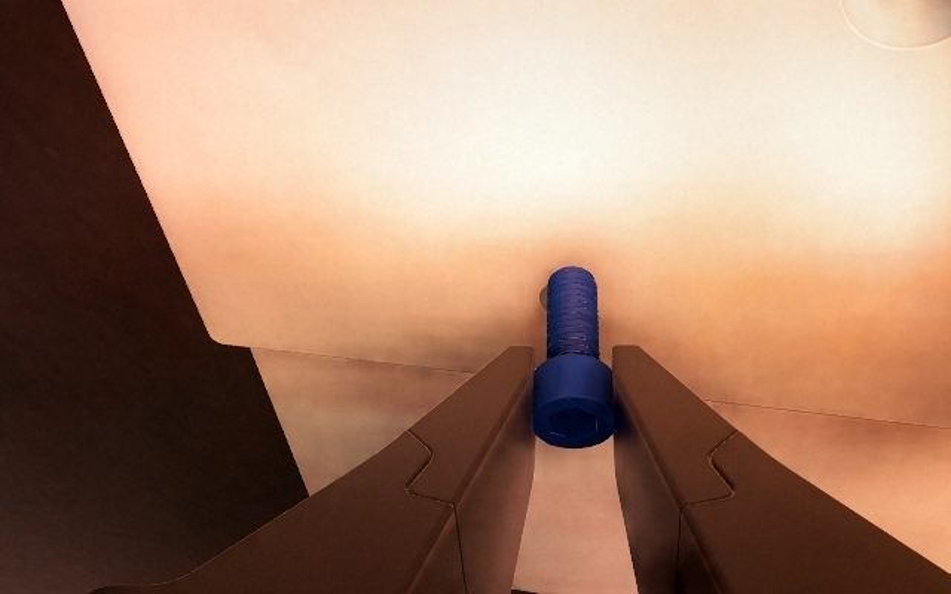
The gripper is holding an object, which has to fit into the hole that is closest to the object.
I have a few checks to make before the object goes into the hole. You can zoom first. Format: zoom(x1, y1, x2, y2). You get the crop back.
zoom(440, 180, 740, 480)
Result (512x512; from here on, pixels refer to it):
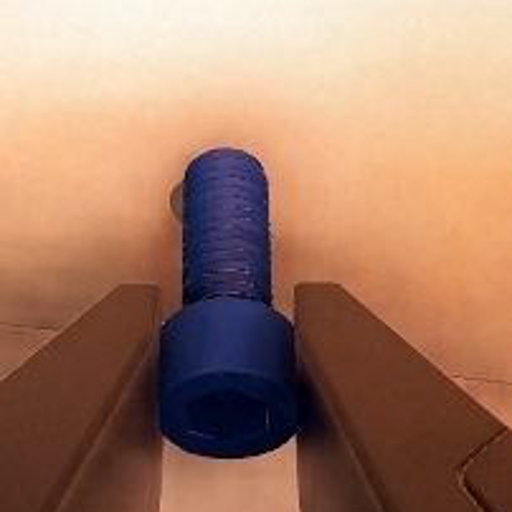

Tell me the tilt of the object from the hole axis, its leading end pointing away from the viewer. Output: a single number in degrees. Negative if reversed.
1

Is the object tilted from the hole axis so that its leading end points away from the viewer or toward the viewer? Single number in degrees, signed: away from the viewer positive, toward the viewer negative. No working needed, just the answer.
1

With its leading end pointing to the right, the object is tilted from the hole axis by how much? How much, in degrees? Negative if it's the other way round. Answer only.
-10

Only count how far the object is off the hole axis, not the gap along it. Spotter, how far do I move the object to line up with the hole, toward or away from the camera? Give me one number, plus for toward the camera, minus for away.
-7 mm

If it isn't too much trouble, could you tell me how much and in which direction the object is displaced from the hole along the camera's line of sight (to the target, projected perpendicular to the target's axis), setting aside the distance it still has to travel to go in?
7 mm toward the camera

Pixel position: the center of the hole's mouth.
(214, 208)

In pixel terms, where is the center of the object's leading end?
(225, 178)

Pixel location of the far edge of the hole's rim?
(207, 237)

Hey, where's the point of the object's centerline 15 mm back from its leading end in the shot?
(226, 295)

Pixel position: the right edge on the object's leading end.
(267, 182)

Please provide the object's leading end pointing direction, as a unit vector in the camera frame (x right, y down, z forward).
[0.07, -0.71, 0.70]

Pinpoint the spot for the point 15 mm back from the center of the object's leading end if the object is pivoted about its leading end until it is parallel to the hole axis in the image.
(199, 292)

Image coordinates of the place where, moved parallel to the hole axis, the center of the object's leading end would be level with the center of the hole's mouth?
(230, 159)
